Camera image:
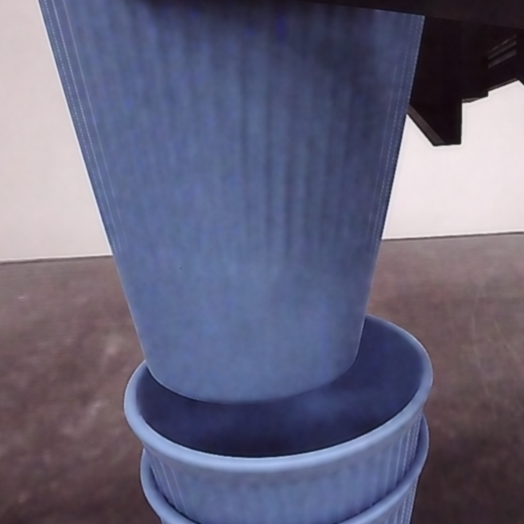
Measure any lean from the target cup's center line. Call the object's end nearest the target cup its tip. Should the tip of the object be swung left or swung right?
It should be swung right.

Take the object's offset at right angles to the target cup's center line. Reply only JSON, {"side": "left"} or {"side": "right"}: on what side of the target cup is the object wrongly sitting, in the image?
{"side": "left"}
